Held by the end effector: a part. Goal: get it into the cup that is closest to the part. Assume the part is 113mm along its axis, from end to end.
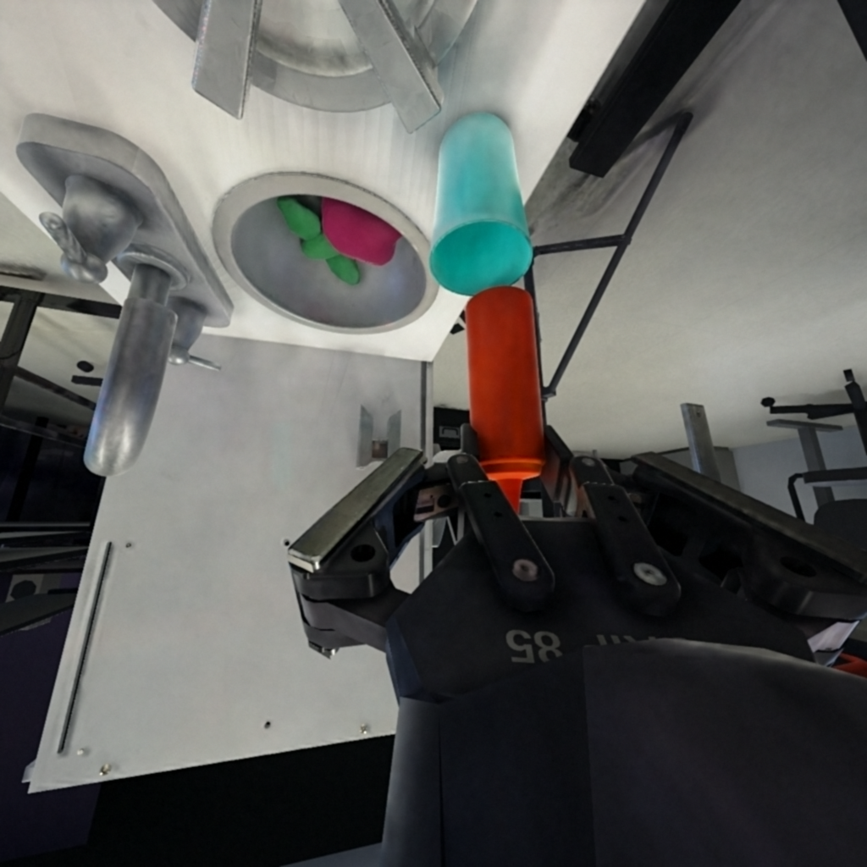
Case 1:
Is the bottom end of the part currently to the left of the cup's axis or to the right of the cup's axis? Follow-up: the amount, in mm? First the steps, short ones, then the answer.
Leading end at (498, 306), cup at (479, 263)
Gap along the axis ≈ 6.2 mm
Pushed straight in, it lands at (497, 296)
Its miss has a component of 16.5 px right
Scale that way ≈ 2.0 px/mm
Offset = 16.5 / 2.0 = 8.2 mm
Answer: right, 8.2 mm

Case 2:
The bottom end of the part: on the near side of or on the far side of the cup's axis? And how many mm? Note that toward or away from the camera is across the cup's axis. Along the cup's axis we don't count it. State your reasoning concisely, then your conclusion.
Leading end at (498, 306), cup at (479, 263)
Gap along the axis ≈ 6.2 mm
Pushed straight in, it lands at (497, 296)
Its miss has a component of 34.2 px to the far side
Scale that way ≈ 1.33 px/mm
Offset = 34.2 / 1.33 = 25.7 mm
Answer: far side, 25.7 mm

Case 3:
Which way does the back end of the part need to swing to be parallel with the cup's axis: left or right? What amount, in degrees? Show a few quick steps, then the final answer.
Leading end at (498, 306)
50 mm back along its center line: (503, 393)
If it were straight, that would be at (502, 393)
The difference has a component of 1.1 px right
At about 2.02 px/mm, that's 1.1 / 2.02 = 0.5 mm
Its back end leans asin(0.5 / 50) = 1° that way, so its leading end points left
Answer: left, 1°

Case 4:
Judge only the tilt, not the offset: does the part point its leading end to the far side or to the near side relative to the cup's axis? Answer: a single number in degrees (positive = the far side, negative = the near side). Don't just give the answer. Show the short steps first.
If it were straight, the part would be seen about 55° from end-on
It's seen about 56° from end-on
Its back end leans 56 - 55 = 1° to the far side, so its leading end points to the near side
Answer: -1

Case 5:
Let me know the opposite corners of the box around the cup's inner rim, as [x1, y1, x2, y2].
[431, 222, 529, 295]

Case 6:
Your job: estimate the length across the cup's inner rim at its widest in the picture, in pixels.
100 px

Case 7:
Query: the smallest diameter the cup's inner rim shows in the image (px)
71 px

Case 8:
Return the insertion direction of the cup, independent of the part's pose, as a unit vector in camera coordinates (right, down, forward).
[0.00, -0.97, 0.24]

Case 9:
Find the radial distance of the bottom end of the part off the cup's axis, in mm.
26.9 mm
